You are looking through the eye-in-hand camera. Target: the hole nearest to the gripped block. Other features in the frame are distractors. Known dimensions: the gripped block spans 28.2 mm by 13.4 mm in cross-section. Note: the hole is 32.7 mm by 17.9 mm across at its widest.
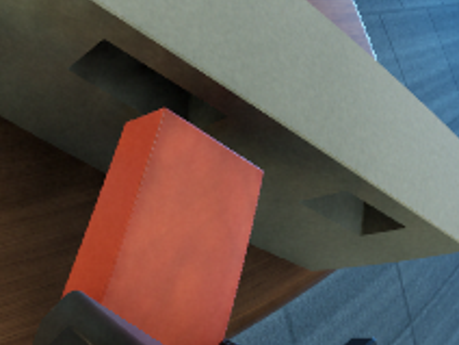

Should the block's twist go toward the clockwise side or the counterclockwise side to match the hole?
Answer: counterclockwise
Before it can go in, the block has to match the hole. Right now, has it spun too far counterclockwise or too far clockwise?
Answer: clockwise
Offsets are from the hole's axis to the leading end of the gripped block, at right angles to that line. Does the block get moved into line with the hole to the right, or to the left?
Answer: left
